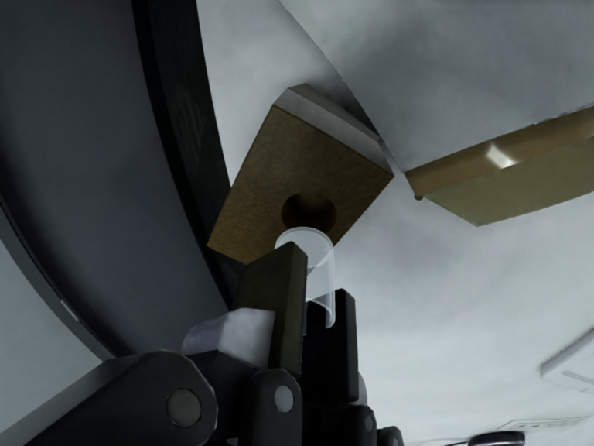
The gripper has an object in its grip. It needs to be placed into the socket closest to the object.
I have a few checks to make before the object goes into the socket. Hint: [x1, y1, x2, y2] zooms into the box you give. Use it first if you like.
[220, 130, 380, 290]
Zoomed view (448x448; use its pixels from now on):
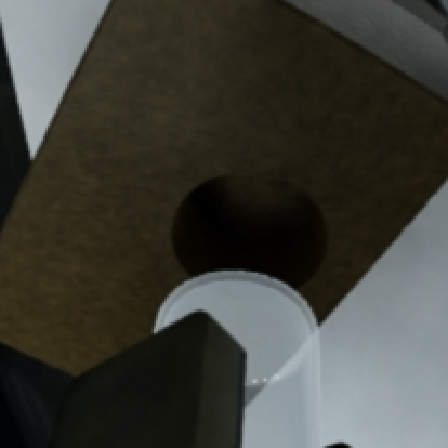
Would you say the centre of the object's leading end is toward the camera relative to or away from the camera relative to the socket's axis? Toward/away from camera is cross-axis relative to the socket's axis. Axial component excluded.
toward
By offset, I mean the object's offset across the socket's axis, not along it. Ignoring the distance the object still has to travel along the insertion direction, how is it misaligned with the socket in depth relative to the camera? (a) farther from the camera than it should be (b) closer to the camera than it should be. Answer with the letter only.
b
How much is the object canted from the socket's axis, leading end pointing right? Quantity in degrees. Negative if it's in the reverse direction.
0
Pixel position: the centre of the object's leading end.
(237, 330)
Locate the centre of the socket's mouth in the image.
(249, 239)
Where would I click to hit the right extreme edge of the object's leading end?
(318, 337)
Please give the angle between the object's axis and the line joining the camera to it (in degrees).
44
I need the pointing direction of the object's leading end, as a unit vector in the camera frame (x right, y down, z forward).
[0.09, -0.61, 0.78]
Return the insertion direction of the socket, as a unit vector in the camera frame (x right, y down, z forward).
[0.09, -0.60, 0.79]
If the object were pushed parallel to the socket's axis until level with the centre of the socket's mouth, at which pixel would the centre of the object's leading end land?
(247, 229)
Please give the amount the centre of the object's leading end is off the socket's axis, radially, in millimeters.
2
